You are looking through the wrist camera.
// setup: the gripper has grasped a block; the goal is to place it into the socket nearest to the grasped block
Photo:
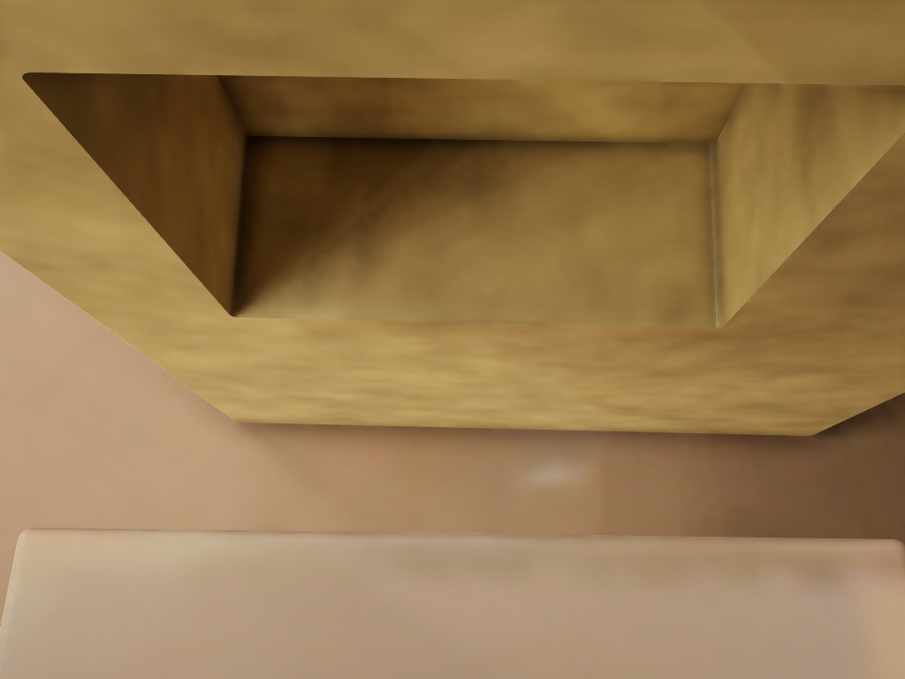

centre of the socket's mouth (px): (475, 238)
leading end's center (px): (461, 612)
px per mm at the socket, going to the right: 10.4
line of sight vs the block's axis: 80 degrees
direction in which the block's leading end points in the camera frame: [0.02, -0.91, 0.42]
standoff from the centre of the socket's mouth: 34.8 mm
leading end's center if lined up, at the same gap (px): (467, 613)
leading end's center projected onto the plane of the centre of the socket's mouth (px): (470, 251)

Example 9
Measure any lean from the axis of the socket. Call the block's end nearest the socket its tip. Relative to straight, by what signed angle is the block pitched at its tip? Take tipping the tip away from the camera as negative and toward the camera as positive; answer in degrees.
-11°

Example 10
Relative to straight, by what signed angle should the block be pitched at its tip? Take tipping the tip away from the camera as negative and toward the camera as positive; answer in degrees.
+11°

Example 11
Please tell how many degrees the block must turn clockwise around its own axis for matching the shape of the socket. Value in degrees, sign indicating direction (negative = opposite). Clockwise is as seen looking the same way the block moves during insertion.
0

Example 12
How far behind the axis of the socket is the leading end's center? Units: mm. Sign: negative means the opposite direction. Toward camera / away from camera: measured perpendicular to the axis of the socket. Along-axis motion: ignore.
3.9

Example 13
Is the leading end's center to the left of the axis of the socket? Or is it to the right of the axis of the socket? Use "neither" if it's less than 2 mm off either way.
neither

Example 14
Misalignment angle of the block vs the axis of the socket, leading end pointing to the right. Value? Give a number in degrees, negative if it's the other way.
-1
